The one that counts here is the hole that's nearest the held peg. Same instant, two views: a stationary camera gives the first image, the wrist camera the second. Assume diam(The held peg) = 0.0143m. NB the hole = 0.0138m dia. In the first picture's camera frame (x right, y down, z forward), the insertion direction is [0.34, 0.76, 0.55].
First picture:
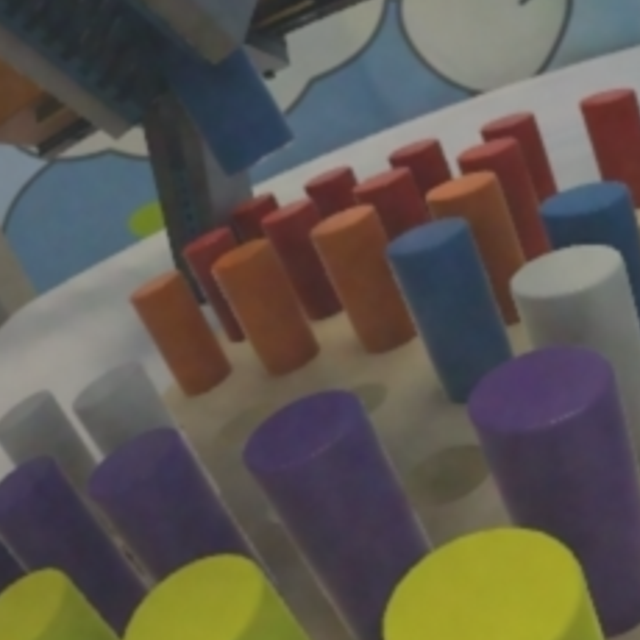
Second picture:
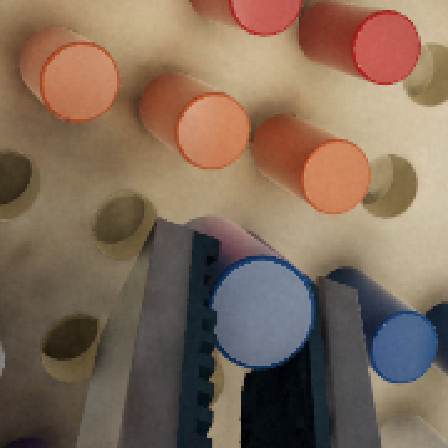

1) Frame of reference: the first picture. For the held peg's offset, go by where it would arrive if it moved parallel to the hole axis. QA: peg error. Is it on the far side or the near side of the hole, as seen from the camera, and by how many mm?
Far side, 6.6 mm

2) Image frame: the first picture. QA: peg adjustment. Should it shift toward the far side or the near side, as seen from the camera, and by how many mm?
Near side, 6.6 mm

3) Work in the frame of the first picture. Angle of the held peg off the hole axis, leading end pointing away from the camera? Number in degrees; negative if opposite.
-8.4

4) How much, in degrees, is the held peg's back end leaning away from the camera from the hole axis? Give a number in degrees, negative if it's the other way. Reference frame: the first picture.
8.4

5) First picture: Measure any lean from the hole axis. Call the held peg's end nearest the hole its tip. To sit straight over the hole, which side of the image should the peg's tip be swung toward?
Left
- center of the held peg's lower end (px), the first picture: (262, 159)
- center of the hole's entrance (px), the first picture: (353, 403)
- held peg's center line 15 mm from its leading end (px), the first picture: (221, 89)
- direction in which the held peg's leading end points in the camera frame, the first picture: [0.46, 0.77, 0.43]
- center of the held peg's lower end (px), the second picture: (208, 259)
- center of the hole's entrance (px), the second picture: (125, 226)
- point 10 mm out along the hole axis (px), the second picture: (136, 239)
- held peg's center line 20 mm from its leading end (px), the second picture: (231, 282)
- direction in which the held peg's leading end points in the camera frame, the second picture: [-0.16, 0.10, 0.98]
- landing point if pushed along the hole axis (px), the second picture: (140, 190)
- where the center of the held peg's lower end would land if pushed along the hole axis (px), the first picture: (366, 381)
